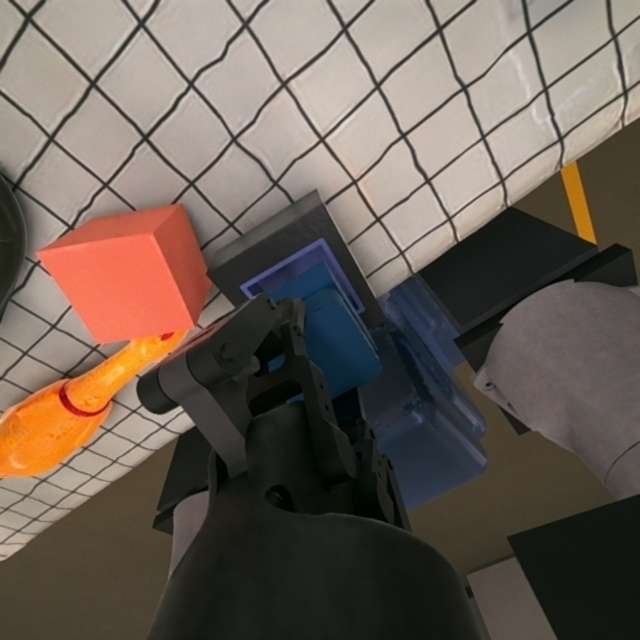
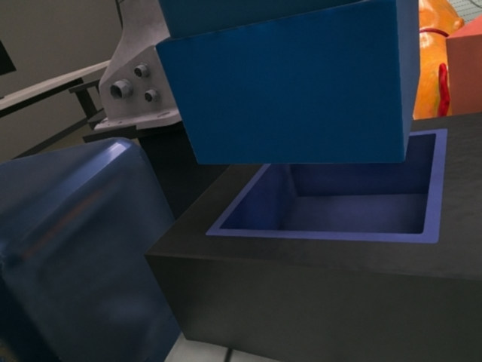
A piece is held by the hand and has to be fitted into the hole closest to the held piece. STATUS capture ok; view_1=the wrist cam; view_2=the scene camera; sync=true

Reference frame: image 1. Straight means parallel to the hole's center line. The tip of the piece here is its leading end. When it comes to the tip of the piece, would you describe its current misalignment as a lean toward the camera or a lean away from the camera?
Away

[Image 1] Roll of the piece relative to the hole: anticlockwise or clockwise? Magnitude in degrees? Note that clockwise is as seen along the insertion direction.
1 deg anticlockwise

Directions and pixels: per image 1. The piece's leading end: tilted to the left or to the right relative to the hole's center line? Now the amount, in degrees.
2 deg left

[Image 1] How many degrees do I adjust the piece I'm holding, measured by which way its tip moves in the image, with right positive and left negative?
2°

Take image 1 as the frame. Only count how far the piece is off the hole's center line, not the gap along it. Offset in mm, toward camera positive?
-0.7 mm

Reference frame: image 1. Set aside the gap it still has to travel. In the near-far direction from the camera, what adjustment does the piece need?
Move it nearer the camera.

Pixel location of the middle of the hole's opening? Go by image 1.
x=305, y=298

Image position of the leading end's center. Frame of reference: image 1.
x=308, y=316

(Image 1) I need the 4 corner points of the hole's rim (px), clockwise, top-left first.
x=246, y=287, x=320, y=244, x=359, y=308, x=292, y=344

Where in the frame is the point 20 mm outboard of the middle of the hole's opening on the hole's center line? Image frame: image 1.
x=307, y=312

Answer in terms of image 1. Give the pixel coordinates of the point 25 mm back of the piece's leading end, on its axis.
x=312, y=334

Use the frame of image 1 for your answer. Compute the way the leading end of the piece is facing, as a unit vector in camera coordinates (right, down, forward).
[-0.13, -0.46, 0.88]

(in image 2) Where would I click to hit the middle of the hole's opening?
x=333, y=178

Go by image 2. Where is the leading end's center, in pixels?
x=315, y=116

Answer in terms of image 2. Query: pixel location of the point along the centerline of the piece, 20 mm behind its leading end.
x=305, y=57

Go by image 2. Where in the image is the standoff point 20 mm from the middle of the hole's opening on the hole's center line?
x=321, y=127

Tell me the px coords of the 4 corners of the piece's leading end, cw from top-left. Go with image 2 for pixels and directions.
x=265, y=89, x=420, y=72, x=404, y=163, x=197, y=164

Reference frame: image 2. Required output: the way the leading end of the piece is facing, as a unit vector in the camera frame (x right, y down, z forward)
[0.26, 0.83, 0.50]

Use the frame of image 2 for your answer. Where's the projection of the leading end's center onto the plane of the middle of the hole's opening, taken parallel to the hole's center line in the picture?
x=329, y=179

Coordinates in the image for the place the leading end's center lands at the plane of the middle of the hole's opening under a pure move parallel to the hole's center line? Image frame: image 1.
x=306, y=299

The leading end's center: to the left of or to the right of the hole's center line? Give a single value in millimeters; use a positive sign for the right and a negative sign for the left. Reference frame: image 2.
-1.1

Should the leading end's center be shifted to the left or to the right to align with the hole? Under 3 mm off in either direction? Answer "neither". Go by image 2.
neither
